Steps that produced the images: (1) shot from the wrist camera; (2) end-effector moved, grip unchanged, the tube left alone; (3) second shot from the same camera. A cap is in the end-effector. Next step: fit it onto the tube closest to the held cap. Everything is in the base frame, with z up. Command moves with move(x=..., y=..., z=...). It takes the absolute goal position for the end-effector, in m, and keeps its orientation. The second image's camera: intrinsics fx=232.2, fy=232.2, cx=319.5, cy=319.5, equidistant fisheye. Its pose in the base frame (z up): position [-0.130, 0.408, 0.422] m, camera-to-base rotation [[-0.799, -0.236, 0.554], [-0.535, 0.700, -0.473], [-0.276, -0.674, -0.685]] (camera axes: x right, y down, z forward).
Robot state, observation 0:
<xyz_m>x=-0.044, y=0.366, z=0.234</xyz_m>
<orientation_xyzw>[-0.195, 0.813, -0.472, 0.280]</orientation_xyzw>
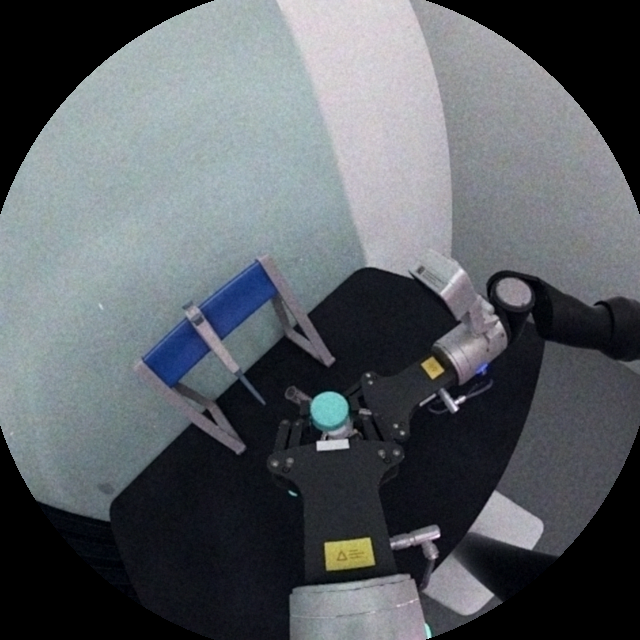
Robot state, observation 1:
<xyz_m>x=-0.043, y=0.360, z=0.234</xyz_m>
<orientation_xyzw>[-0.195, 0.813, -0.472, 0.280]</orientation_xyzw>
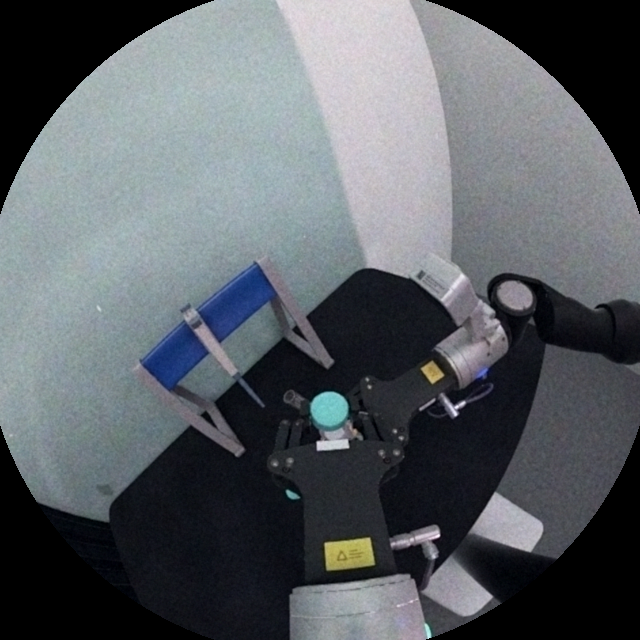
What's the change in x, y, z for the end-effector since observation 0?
x=0.001, y=-0.006, z=0.000

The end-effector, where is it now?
x=-0.043, y=0.360, z=0.234

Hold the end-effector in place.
move(x=-0.043, y=0.360, z=0.234)

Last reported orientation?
[-0.195, 0.813, -0.472, 0.280]
